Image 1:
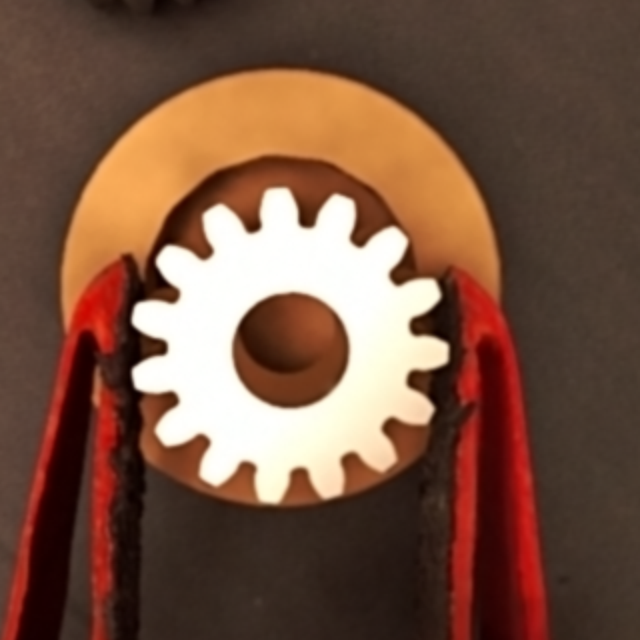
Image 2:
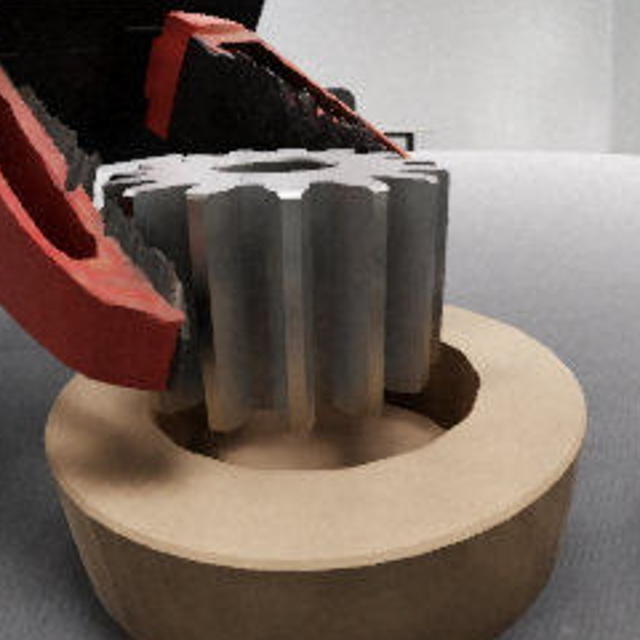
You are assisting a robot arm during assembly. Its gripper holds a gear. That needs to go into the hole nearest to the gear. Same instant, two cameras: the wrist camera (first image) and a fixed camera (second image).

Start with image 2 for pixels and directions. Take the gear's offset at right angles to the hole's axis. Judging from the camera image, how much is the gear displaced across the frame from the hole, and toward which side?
4 mm toward the left
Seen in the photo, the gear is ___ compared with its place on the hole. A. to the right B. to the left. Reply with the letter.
B
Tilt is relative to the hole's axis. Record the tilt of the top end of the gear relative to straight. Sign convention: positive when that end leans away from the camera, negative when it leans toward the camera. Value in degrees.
-2°
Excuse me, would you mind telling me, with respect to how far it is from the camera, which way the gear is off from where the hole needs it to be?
Too far from the camera
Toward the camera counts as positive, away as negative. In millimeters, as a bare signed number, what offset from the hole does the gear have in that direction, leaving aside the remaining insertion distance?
-3
